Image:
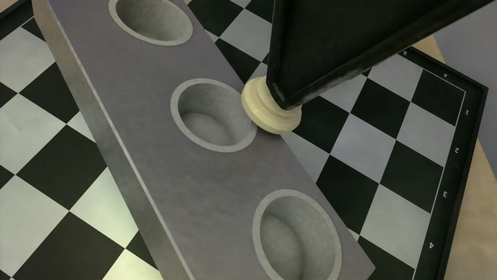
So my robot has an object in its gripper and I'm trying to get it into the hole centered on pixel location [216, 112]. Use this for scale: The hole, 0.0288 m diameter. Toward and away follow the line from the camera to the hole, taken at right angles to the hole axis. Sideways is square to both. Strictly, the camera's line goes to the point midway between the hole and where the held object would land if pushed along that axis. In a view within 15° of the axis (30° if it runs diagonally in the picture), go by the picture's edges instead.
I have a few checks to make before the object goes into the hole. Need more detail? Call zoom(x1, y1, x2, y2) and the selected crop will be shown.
zoom(150, 0, 430, 280)
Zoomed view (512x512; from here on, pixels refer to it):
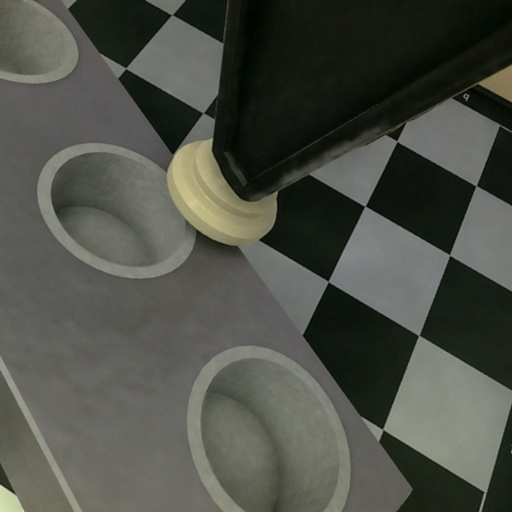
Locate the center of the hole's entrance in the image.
(121, 206)
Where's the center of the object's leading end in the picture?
(218, 197)
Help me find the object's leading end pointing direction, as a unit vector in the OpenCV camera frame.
[-0.46, 0.53, 0.71]
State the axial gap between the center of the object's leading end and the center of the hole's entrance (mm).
3.9
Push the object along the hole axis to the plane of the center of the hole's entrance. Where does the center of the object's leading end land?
(209, 208)
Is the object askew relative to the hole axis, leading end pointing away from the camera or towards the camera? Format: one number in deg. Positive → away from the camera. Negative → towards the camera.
-1
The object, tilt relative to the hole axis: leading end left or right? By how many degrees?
2° left
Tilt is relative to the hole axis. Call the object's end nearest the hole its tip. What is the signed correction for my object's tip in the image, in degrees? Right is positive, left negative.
2°
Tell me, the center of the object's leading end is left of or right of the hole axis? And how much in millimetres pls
15.7 mm right
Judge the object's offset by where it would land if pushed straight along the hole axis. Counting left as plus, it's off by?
-15.7 mm
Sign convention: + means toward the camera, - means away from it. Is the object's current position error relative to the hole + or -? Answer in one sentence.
The error is -.
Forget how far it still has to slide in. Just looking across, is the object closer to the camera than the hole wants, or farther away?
farther away
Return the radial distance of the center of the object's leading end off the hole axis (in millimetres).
21.8
